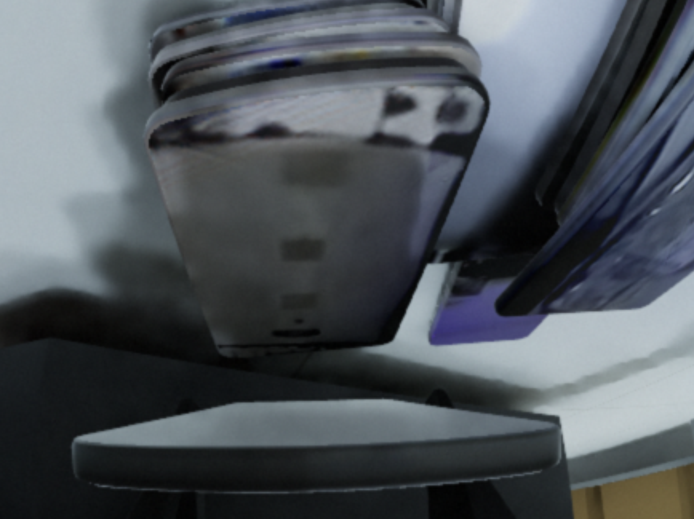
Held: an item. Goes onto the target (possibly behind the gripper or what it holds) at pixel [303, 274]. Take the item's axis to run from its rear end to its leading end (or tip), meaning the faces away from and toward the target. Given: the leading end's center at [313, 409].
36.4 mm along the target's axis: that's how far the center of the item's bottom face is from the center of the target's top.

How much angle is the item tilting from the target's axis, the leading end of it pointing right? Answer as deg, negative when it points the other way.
1
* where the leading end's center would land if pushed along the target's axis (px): [308, 306]
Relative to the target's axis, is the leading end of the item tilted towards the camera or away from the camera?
towards
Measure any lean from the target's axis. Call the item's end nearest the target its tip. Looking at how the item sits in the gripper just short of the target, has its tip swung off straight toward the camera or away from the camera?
Its tip has swung 17° toward the camera.
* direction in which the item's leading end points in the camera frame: [-0.03, -1.00, 0.08]
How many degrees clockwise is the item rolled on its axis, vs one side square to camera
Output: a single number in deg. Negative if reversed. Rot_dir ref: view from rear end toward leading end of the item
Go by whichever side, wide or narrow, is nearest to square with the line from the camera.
1
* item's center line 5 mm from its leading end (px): [313, 425]
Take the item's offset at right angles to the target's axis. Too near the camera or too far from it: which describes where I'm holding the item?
Too far from it.
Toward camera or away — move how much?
21.0 mm toward the camera.
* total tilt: 17 degrees
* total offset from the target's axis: 21.0 mm
